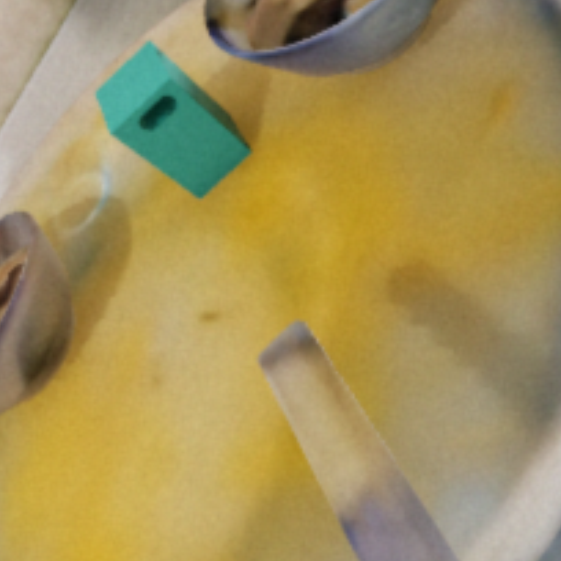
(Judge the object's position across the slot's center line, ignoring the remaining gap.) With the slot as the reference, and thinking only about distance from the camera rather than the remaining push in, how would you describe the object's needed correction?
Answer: Further from the camera

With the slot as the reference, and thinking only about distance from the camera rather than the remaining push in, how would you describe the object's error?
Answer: Closer to the camera than the target

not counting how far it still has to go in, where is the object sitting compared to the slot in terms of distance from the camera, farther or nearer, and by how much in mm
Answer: nearer, 10.4 mm

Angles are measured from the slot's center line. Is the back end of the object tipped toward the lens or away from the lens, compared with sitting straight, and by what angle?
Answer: Toward the lens, 9°

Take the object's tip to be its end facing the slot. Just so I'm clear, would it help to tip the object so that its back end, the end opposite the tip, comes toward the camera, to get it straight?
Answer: No

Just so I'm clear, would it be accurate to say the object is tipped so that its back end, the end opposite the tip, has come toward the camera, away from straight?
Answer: Yes
